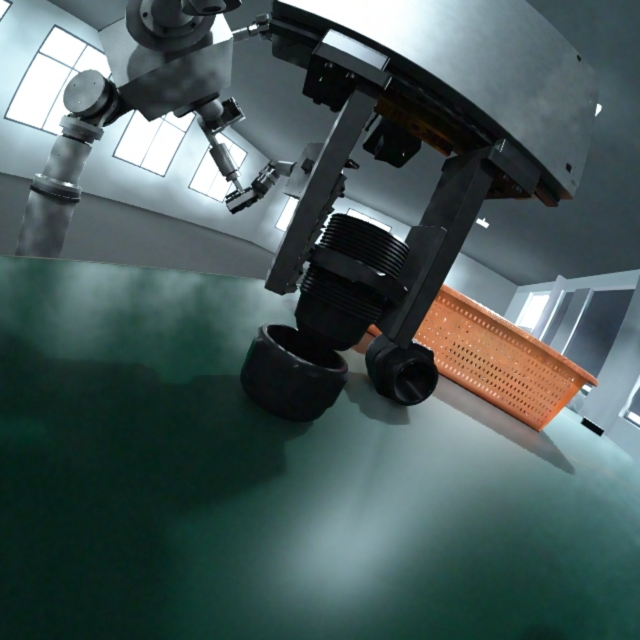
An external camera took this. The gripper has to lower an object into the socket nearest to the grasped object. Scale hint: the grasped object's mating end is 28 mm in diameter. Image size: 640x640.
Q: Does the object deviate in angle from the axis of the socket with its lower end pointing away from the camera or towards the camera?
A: Towards
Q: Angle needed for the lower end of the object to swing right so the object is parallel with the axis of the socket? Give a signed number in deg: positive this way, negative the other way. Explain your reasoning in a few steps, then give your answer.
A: Lower end at [321, 339]
30 mm back along its center line: [354, 268]
If it were straight, that would be at [357, 269]
The difference has a component of 3.1 px left
At about 2.66 px/mm, that's 3.1 / 2.66 = 1.2 mm
Its back end leans asin(1.2 / 30) = 2° that way, so its lower end points right
So: -2
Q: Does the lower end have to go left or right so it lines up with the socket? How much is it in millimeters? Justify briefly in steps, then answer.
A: Lower end at [321, 339], socket at [305, 345]
Gap along the axis ≈ 5.3 mm
Pushed straight in, it lands at [315, 350]
Its miss has a component of 10.9 px right
Scale that way ≈ 2.55 px/mm
Offset = 10.9 / 2.55 = 4.3 mm
So: 4.3 mm left
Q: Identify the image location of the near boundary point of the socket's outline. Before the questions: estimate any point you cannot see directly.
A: [299, 357]
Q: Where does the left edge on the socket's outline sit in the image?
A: [268, 326]
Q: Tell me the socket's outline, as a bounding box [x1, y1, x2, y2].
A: [267, 324, 343, 368]
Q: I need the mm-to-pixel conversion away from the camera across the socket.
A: 0.7
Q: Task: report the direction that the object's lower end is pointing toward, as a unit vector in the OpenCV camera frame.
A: [-0.41, 0.90, 0.14]
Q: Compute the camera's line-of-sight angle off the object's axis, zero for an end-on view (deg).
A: 79
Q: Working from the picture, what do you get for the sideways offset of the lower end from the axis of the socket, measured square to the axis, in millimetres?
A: 4.3
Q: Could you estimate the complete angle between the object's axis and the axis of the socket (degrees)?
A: 4
